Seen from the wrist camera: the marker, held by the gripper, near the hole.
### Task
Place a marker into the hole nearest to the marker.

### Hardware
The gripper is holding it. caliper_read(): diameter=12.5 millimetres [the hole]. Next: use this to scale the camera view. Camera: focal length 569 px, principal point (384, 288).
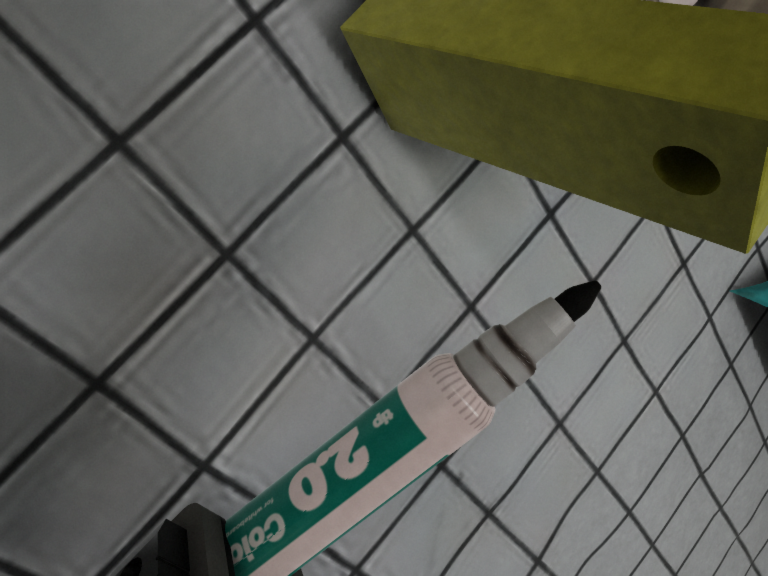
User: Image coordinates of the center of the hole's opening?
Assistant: (685, 171)
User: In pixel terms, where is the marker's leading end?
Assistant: (599, 283)
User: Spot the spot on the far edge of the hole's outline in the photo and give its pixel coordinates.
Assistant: (672, 188)
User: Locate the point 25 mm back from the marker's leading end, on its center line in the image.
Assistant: (489, 368)
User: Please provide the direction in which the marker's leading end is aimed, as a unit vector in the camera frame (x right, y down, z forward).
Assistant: [0.76, -0.63, -0.14]
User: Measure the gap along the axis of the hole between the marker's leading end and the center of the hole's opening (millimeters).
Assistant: 27.0
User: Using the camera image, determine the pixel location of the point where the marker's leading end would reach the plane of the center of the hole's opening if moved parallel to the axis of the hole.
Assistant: (678, 176)
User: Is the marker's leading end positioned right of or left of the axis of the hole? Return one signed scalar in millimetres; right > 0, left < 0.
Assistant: -0.5
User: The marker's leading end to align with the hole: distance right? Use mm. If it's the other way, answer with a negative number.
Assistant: 0.5
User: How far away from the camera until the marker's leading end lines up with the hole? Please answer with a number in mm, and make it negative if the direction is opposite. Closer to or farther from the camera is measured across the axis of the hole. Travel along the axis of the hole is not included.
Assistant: -2.2
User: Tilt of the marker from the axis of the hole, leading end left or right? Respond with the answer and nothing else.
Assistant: right
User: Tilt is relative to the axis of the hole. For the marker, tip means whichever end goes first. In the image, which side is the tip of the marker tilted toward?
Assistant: Right
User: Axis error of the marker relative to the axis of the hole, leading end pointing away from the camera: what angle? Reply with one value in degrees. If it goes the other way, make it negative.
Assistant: -15.9
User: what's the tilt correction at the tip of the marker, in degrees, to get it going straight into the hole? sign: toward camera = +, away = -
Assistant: -15.9°
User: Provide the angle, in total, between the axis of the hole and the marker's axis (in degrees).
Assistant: 22.2
